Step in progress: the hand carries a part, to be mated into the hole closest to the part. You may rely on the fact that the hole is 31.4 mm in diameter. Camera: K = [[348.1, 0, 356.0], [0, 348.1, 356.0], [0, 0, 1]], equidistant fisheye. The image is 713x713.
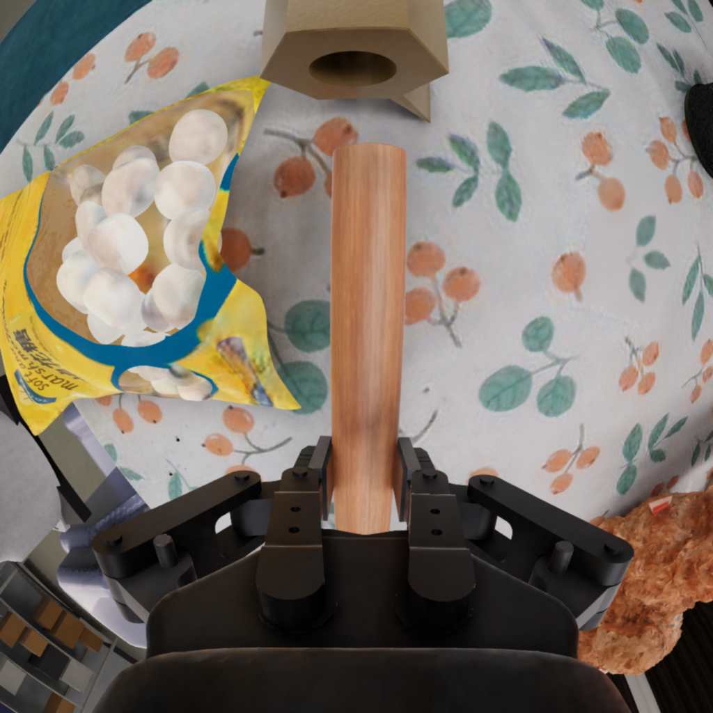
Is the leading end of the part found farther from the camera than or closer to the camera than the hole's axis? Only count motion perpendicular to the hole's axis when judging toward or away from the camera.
Farther
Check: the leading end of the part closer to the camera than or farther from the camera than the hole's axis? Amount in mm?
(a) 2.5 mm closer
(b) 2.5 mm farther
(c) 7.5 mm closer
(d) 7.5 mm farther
b
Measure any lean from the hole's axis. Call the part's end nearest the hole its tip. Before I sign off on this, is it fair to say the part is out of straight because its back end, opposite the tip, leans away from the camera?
No
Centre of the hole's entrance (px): (352, 70)
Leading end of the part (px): (370, 152)
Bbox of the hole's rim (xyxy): [308, 51, 396, 86]
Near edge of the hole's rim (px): (351, 50)
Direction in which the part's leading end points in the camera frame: [0.01, -0.95, -0.31]
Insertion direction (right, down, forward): [0.00, -0.94, -0.34]
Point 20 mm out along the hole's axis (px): (352, 117)
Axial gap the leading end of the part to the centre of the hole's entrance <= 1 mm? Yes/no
No
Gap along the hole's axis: 32.9 mm
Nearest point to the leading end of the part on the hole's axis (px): (352, 150)
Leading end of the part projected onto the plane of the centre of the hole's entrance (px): (369, 73)
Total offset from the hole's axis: 6.6 mm
